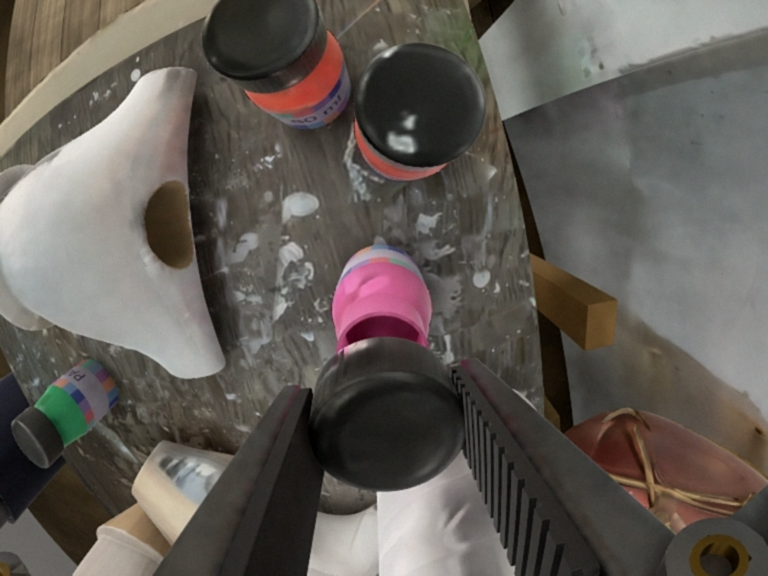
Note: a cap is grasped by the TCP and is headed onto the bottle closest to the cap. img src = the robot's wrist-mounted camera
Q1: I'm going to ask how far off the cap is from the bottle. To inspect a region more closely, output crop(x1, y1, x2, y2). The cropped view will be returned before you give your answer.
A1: crop(270, 230, 480, 440)
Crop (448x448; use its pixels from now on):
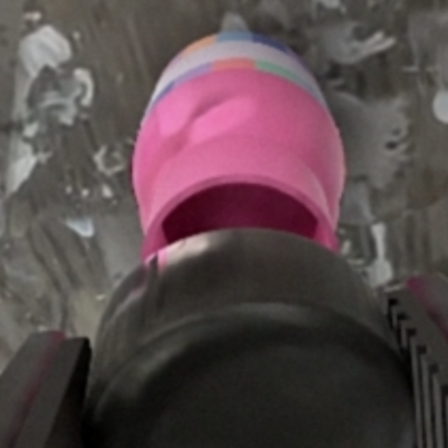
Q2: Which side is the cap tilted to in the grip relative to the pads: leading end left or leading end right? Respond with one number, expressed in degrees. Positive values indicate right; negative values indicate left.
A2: 0
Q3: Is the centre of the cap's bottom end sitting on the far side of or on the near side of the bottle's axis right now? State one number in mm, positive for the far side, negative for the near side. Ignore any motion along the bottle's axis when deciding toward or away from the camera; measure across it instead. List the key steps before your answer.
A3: Leading end at x=242, y=359, bottle at x=240, y=267
Gap along the axis ≈ 18.5 mm
Pushed straight on, it lands at x=240, y=286
Its miss has a component of 19.3 px to the far side
Scale that way ≈ 6.26 px/mm
Offset = 19.3 / 6.26 = 3.1 mm
Final answer: 3.1
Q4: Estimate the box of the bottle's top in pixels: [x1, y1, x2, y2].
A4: [141, 174, 339, 350]
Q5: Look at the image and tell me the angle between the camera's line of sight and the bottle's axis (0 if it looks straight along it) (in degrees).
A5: 27°
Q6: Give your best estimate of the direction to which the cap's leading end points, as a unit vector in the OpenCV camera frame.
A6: [-0.07, -0.28, 0.96]
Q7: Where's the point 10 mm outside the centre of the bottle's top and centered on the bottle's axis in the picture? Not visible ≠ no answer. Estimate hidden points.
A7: x=241, y=303
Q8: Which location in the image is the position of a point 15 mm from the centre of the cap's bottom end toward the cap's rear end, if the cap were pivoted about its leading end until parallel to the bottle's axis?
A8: x=244, y=439
